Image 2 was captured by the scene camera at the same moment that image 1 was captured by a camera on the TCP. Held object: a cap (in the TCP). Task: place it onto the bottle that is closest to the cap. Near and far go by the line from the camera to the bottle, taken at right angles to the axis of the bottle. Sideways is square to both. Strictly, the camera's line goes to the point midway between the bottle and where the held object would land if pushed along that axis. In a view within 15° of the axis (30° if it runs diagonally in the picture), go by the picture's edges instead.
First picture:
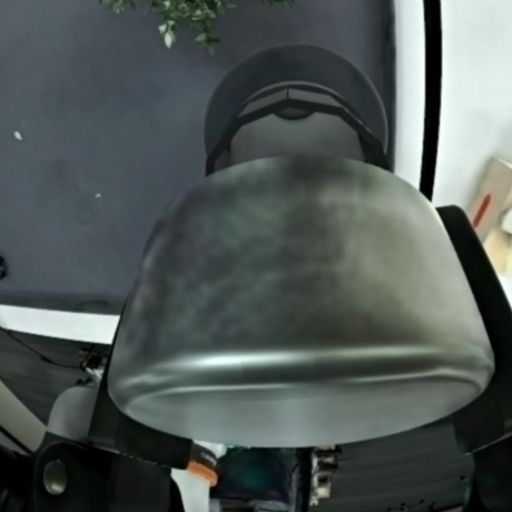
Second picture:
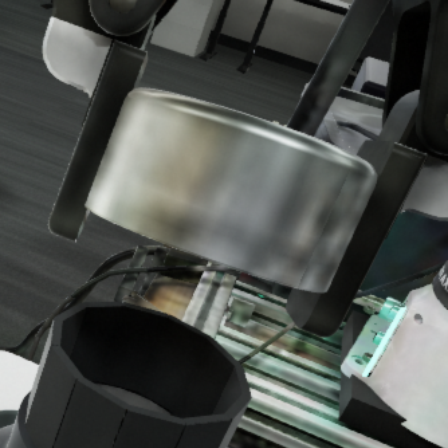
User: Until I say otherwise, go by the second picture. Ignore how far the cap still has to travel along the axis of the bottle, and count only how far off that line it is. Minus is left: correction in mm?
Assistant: -1 mm
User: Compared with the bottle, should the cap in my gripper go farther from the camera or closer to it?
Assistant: It should go closer to the camera.
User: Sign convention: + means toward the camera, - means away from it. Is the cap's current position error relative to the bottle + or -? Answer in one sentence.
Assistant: The error is -.
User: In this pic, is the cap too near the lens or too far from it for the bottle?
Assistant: Too far
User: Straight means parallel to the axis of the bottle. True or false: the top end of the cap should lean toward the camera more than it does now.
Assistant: True
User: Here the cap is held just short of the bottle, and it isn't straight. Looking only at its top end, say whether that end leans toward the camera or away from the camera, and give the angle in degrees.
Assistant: Away from the camera, 16°
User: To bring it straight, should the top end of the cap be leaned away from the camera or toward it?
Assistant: Lean it 16 degrees toward the camera.
